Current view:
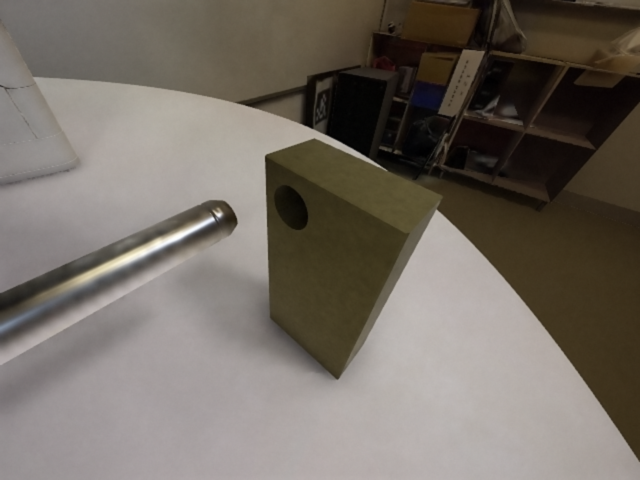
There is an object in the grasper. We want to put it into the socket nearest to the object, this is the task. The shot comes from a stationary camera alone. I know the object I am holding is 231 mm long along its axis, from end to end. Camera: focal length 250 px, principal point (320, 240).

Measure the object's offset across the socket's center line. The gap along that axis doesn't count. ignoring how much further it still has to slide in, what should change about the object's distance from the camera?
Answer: make it closer
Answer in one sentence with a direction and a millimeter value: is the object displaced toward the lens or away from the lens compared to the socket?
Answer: It is displaced 1.4 mm away from the lens.
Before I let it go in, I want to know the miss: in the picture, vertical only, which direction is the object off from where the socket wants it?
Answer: Up
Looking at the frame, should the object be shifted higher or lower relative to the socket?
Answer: Lower
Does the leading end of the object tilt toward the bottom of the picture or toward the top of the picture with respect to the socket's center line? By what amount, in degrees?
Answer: down, 1°
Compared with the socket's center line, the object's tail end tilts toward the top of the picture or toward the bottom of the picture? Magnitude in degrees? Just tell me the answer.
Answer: up, 1°
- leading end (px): (231, 212)
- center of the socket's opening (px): (290, 208)
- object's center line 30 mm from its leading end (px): (107, 268)
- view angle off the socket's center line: 54°
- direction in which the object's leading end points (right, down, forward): [0.65, -0.45, 0.61]
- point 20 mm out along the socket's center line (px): (239, 236)
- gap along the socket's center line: 17.7 mm
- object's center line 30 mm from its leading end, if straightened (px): (108, 270)
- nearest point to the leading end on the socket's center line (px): (246, 233)
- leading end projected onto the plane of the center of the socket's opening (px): (278, 190)
